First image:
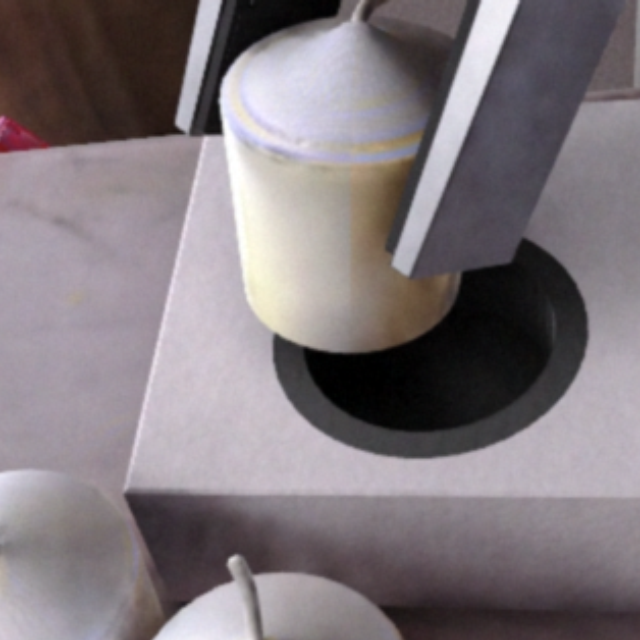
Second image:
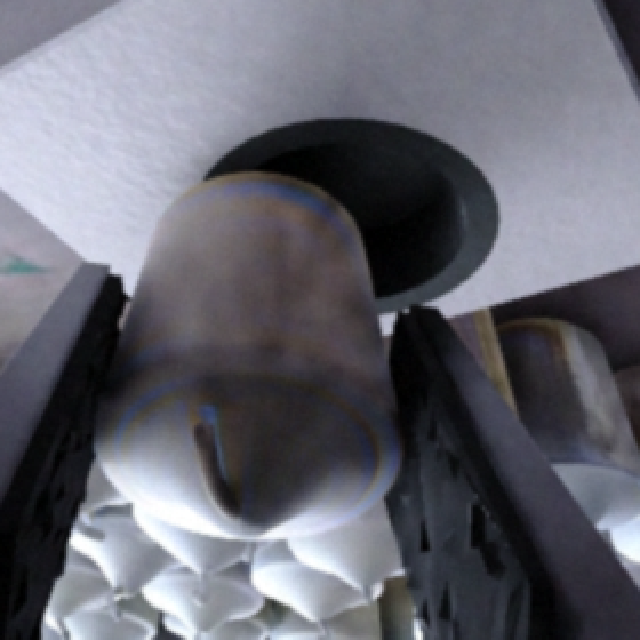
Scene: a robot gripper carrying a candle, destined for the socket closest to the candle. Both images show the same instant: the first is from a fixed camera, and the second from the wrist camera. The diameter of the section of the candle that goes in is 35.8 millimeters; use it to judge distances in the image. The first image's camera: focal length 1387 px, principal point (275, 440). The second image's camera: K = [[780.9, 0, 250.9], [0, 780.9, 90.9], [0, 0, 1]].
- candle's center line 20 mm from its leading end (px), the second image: (251, 346)
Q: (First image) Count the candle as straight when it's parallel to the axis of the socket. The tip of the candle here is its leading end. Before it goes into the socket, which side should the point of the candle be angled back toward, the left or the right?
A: It should be angled back toward the right.
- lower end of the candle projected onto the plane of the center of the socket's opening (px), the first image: (354, 303)
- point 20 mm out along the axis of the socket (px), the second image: (344, 338)
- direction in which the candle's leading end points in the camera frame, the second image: [0.05, -0.53, 0.85]
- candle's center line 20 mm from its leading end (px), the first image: (350, 187)
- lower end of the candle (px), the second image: (257, 247)
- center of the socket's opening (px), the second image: (342, 230)
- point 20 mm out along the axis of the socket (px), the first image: (416, 241)
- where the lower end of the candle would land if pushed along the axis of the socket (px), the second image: (259, 230)
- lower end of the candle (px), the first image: (351, 288)
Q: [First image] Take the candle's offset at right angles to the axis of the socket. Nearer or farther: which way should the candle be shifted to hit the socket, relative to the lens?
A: Nearer
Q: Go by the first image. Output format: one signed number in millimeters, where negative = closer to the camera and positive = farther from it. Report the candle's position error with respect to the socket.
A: 9
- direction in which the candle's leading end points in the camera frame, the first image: [0.05, 0.68, 0.73]
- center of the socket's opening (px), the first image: (427, 331)
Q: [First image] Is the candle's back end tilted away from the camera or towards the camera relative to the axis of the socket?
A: away
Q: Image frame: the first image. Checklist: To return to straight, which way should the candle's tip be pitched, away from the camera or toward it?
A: The tip should be pitched 5.2° away from the camera.
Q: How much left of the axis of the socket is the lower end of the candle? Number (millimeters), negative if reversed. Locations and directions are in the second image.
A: 14
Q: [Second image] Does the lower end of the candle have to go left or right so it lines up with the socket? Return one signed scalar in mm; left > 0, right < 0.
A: -14
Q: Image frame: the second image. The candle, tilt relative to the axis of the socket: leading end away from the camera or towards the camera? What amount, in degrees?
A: 8.6° away
